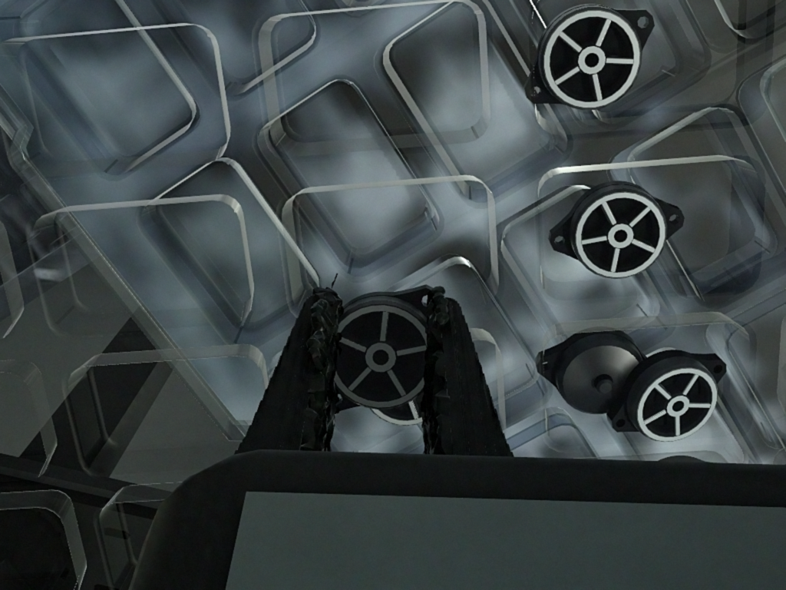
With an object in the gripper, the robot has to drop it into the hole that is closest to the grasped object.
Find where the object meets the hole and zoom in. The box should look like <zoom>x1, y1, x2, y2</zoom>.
<zoom>200, 90, 560, 450</zoom>
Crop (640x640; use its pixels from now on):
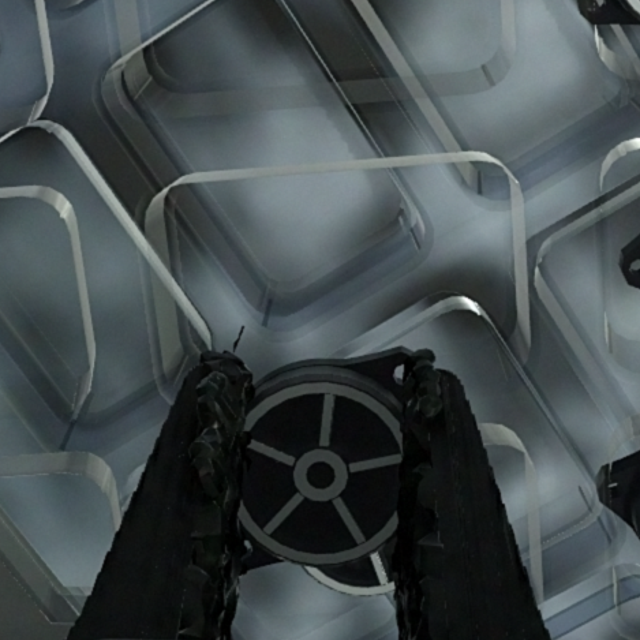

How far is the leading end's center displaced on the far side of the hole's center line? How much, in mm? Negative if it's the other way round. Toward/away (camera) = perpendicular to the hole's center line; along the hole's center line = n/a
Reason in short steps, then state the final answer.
Leading end at [322, 455], hole at [339, 289]
Gap along the axis ≈ 28.2 mm
Pushed straight in, it lands at [332, 353]
Its miss has a component of 64.8 px to the far side
Scale that way ≈ 8.51 px/mm
Offset = 64.8 / 8.51 = 7.6 mm
Final answer: 7.6

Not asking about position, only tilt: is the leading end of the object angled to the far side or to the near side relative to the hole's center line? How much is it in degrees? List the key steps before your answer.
Leading end at [322, 455]
10 mm back along its center line: [319, 485]
If it were straight, that would be at [318, 500]
The difference has a component of 13.8 px to the near side
At about 10.1 px/mm, that's 13.8 / 10.1 = 1.4 mm
Its tail end leans asin(1.4 / 10) = 8° that way, so its leading end points to the far side
Final answer: Far side, 8 degrees
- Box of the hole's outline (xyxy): [134, 156, 536, 413]
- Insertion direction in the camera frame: [0.03, -0.35, 0.94]
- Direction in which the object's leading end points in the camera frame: [0.02, -0.22, 0.98]
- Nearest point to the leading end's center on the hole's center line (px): [329, 381]
